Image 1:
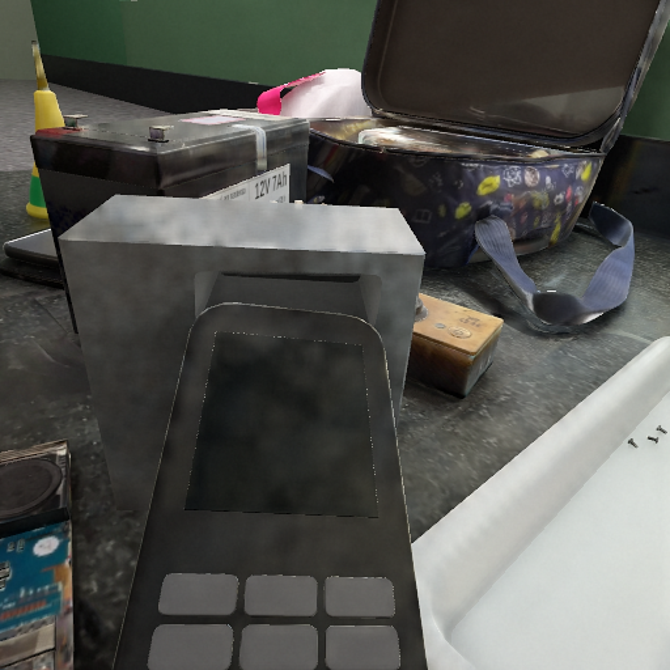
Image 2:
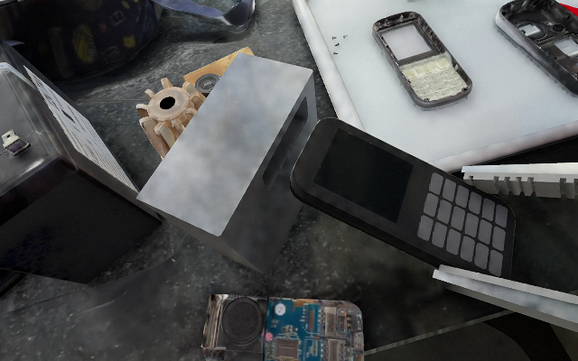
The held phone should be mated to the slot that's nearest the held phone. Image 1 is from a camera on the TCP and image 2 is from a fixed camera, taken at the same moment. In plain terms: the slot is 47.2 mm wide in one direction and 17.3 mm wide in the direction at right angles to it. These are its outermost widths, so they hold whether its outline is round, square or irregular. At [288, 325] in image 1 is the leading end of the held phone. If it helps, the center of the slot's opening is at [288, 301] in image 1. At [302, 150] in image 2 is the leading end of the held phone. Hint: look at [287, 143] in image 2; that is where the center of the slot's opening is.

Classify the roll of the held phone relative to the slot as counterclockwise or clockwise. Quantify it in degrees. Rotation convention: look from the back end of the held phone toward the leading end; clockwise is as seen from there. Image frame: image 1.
clockwise, 7 degrees

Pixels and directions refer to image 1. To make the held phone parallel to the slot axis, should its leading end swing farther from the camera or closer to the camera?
farther

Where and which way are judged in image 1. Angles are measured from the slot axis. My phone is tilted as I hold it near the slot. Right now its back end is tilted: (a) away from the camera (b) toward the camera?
a

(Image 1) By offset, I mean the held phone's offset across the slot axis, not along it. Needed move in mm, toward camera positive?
3.0 mm

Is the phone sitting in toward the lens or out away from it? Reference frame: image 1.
out

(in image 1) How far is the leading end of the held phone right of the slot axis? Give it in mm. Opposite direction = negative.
0.4

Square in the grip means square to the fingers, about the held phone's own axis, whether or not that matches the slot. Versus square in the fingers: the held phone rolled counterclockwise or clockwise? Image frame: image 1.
clockwise
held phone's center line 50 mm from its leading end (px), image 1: [280, 527]
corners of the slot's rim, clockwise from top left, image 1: [192, 267], [382, 274], [375, 334], [197, 329]
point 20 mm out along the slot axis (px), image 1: [286, 340]
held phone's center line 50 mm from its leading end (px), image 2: [398, 197]
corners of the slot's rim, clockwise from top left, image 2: [305, 94], [308, 117], [268, 192], [260, 176]
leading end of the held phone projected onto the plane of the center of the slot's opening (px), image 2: [288, 146]
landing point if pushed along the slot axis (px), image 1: [289, 312]

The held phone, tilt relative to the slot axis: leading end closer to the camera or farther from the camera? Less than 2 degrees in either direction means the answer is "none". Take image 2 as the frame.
closer

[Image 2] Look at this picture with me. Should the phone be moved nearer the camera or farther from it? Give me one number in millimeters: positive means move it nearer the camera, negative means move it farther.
+2.9 mm

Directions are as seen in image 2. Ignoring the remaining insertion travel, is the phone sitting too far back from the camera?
Yes.
